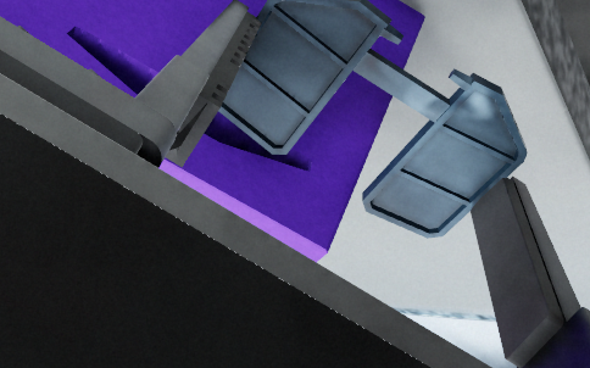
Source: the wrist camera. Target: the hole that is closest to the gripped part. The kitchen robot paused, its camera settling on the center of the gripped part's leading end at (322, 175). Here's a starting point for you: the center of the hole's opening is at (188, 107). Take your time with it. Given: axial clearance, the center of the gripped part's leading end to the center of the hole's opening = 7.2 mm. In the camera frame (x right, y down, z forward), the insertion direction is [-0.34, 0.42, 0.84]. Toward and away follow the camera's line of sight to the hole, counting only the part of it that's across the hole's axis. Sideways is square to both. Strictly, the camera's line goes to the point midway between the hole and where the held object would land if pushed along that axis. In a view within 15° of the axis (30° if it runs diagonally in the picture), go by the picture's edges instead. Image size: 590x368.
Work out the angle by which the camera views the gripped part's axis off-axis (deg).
52
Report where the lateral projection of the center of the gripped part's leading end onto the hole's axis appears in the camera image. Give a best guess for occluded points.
(196, 92)
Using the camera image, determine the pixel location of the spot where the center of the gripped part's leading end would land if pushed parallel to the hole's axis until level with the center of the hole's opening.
(310, 187)
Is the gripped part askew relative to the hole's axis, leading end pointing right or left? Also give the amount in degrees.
1° left
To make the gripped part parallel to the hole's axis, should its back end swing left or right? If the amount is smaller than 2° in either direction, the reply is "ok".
ok
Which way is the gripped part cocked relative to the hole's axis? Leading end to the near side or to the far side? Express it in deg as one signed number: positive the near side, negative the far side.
19
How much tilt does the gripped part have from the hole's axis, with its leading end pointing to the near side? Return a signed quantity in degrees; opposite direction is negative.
19
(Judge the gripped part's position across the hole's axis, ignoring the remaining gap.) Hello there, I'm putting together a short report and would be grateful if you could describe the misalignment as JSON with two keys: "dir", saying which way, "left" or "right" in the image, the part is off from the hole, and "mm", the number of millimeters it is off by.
{"dir": "right", "mm": 34.7}
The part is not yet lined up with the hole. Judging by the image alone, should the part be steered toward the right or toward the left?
Toward the left
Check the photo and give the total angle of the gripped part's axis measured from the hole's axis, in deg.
19
